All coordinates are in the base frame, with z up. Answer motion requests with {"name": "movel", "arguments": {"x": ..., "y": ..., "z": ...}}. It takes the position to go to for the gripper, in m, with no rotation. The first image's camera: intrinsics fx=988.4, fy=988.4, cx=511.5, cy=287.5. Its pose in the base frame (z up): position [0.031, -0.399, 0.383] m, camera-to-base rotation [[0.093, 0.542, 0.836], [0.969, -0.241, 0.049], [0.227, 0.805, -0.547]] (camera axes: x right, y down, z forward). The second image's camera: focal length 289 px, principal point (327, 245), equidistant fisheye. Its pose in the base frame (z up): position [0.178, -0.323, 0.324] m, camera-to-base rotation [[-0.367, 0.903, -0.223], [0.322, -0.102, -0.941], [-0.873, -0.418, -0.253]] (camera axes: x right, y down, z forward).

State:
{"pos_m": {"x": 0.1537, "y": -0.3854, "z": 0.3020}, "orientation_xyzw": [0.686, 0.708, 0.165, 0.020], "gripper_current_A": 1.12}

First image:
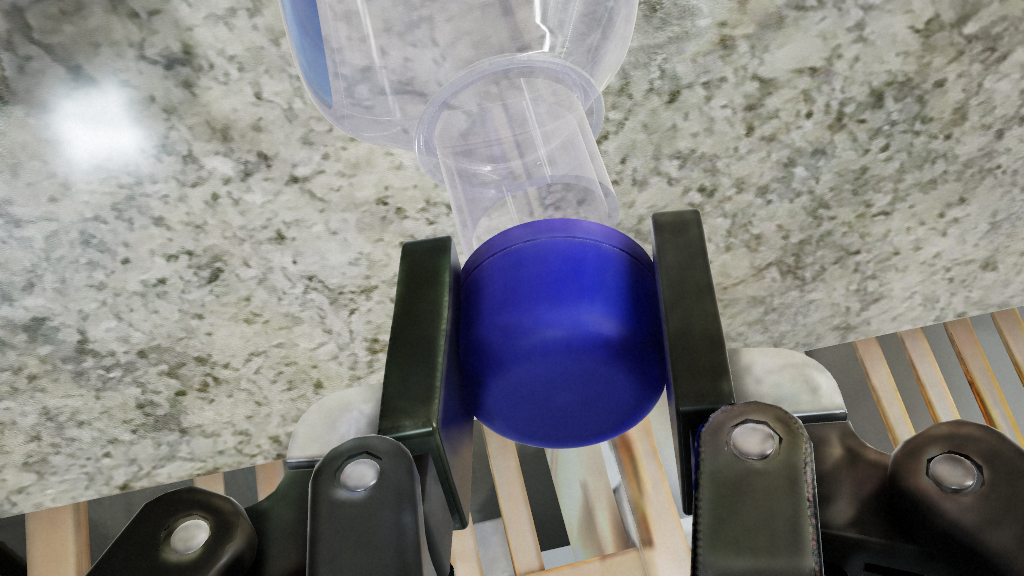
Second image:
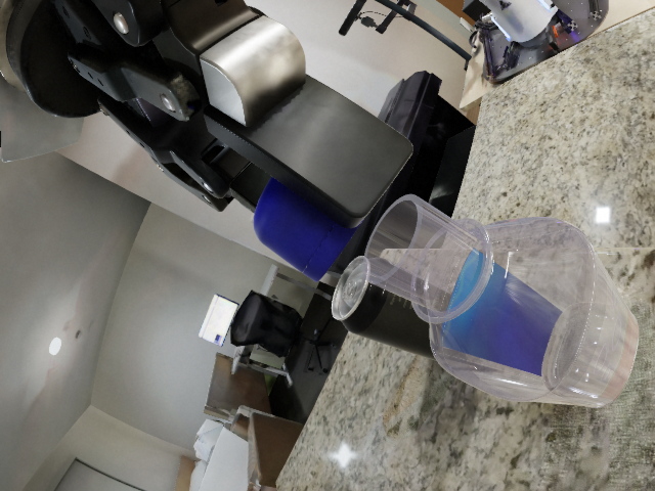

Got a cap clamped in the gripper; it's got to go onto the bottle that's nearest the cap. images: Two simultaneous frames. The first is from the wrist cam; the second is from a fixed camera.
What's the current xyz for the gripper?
{"x": 0.1537, "y": -0.3854, "z": 0.3020}
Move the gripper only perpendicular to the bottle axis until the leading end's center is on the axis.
{"name": "movel", "arguments": {"x": 0.1510, "y": -0.3853, "z": 0.3020}}
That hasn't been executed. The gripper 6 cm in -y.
{"name": "movel", "arguments": {"x": 0.1537, "y": -0.4454, "z": 0.3020}}
